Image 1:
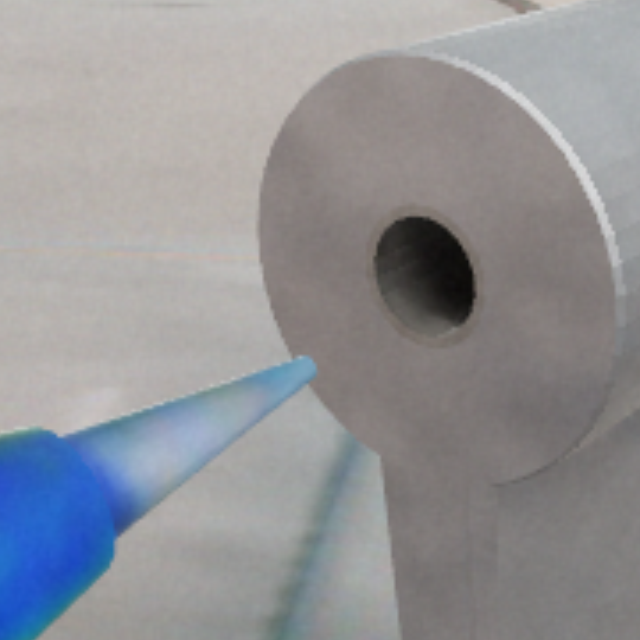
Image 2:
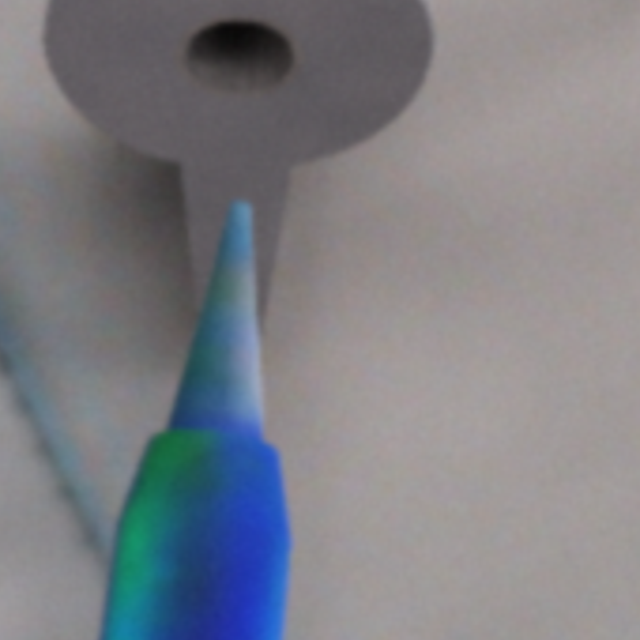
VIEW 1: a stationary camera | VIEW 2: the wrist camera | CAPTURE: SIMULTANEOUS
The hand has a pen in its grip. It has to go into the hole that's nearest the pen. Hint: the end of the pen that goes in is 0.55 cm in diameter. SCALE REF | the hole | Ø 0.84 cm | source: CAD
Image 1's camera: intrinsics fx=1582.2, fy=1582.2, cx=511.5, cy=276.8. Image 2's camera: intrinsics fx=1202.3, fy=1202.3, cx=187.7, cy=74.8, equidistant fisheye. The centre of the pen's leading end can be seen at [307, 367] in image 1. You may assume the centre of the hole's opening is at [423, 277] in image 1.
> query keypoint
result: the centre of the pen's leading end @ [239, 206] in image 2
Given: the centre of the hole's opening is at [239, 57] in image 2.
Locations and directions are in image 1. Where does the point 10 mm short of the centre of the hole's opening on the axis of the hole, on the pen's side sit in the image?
[327, 320]
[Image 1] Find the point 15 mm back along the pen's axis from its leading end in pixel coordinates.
[113, 473]
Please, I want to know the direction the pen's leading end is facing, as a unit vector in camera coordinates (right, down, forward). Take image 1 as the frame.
[0.62, -0.35, 0.71]
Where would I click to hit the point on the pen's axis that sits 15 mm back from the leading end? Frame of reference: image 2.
[218, 401]
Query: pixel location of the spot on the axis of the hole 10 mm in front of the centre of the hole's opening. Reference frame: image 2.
[237, 162]
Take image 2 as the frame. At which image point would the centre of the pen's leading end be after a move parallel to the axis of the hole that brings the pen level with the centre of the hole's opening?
[241, 76]
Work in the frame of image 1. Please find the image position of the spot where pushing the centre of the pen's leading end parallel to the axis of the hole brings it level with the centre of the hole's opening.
[428, 309]
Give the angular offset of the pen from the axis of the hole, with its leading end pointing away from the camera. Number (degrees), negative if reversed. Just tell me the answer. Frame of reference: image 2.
-5
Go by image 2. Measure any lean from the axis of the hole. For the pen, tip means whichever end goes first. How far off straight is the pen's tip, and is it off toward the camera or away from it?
5°, toward the camera
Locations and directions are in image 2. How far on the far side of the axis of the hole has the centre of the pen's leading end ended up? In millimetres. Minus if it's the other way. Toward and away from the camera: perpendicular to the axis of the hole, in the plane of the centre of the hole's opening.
2.3
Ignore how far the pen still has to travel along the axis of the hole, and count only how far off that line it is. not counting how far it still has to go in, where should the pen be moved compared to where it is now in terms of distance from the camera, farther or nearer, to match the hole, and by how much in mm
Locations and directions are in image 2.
nearer, 2.3 mm
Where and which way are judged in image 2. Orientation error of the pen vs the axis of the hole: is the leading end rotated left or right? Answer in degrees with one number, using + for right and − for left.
5
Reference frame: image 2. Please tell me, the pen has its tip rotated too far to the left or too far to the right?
Too far to the right.
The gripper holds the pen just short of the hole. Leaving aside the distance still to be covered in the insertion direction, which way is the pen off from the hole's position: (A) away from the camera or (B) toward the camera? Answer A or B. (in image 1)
A
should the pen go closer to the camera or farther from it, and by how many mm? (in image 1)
closer to the camera, 0.9 mm
